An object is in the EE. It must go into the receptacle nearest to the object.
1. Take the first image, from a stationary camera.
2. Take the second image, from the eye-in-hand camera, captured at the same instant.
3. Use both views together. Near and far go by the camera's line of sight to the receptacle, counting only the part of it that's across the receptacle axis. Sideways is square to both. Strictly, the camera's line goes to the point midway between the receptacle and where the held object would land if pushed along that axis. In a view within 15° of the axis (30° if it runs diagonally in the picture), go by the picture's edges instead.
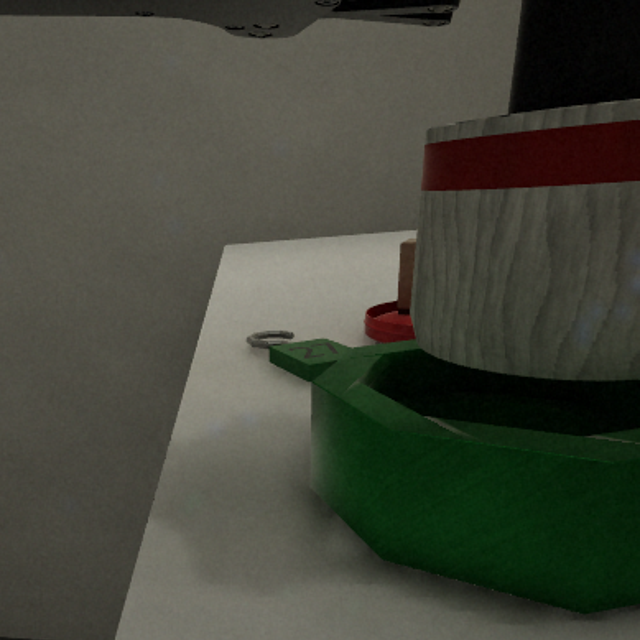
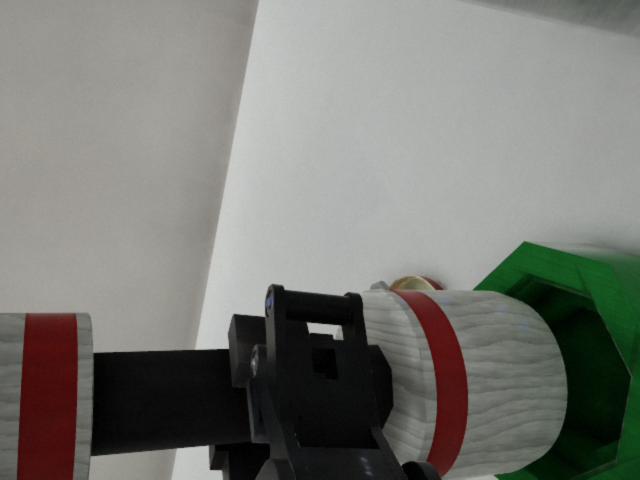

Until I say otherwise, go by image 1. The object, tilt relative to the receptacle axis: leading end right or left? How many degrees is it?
Left, 1 degree

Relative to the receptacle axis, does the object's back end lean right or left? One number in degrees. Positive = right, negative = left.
1

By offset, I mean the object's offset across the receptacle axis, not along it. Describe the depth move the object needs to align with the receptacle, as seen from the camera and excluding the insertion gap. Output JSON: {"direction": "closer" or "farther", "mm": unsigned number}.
{"direction": "closer", "mm": 8}

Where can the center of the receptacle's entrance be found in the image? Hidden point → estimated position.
x=514, y=378

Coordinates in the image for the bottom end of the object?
x=542, y=346

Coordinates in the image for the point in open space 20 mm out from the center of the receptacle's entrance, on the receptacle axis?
x=526, y=284

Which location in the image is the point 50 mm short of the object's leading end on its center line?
x=584, y=90

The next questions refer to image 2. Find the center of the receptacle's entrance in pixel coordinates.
x=541, y=378

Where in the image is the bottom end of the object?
x=506, y=378

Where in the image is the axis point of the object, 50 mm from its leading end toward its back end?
x=358, y=386

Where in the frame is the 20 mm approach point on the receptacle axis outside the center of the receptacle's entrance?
x=486, y=382

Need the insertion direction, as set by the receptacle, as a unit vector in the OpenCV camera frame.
[0.91, 0.03, 0.42]

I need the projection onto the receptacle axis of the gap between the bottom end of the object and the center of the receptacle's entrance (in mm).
5 mm

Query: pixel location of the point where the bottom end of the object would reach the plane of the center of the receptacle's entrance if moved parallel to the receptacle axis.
x=520, y=377

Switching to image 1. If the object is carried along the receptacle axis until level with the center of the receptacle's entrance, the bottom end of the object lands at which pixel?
x=538, y=370

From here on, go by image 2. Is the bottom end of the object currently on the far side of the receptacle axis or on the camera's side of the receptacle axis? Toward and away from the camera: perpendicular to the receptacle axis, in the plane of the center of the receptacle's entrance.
Far side
